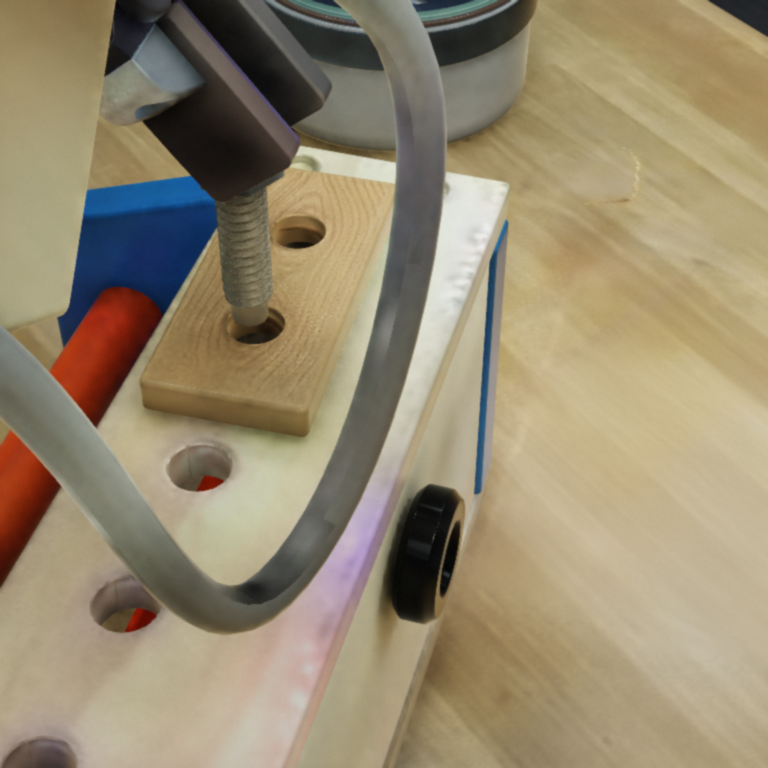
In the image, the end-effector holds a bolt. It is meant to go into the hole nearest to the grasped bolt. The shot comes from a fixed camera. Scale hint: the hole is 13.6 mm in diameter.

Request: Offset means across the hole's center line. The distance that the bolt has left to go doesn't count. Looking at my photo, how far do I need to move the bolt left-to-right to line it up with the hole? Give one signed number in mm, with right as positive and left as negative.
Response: +1 mm
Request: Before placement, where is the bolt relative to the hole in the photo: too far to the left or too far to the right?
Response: It's too far to the left.
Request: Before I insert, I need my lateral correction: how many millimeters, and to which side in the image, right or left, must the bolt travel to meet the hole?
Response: 1 mm, right
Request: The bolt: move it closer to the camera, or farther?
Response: Farther
